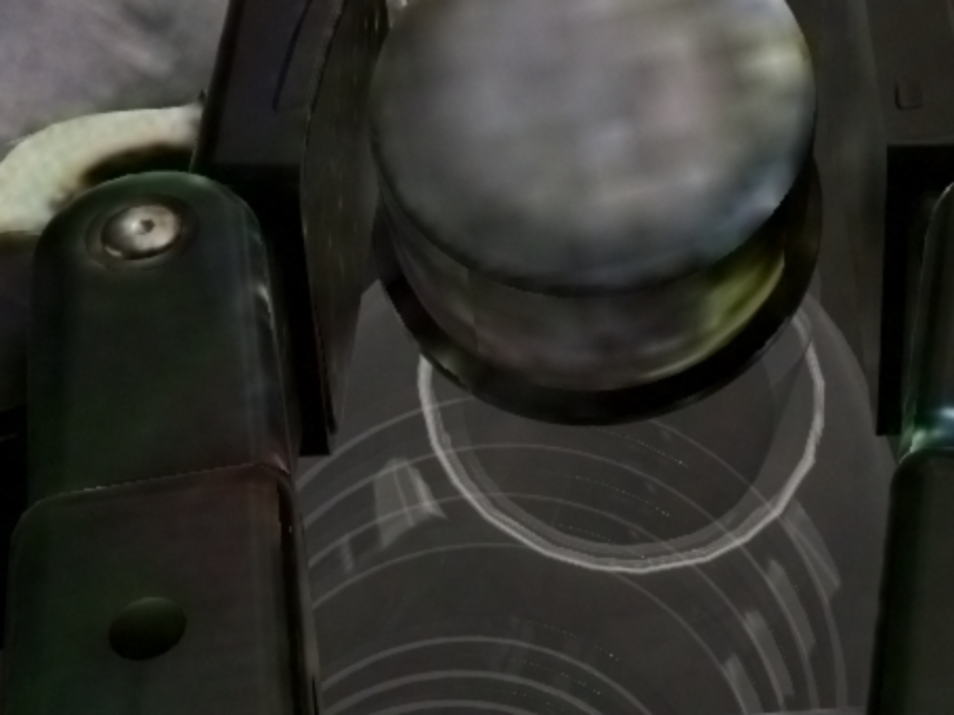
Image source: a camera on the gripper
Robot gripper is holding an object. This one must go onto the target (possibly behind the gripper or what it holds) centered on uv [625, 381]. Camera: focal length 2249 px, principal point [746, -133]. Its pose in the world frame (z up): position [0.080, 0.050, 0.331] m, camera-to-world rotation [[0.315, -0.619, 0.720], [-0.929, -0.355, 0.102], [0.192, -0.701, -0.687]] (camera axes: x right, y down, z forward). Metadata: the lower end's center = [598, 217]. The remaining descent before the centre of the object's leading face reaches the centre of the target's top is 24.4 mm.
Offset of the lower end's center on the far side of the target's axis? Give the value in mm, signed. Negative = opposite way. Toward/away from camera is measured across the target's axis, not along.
-3.3
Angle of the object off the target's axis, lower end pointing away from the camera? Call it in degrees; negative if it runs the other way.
11
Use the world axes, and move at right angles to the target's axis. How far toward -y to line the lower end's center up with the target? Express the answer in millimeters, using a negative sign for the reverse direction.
4.6
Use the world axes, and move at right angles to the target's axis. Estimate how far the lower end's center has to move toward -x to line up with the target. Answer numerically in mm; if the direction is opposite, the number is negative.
-4.1
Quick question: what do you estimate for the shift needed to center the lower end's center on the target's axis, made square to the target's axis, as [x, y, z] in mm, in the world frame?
[4.1, -4.6, 0.0]
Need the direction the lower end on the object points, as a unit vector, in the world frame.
[0.20, -0.11, -0.97]
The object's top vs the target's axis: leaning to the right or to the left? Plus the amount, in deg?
left, 8 deg
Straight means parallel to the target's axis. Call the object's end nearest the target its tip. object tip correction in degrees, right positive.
-8
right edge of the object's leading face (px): [819, 261]
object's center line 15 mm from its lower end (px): [591, 111]
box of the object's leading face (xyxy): [375, 27, 821, 430]
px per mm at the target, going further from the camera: 10.7
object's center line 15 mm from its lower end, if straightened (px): [631, 84]
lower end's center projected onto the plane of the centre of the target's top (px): [553, 399]
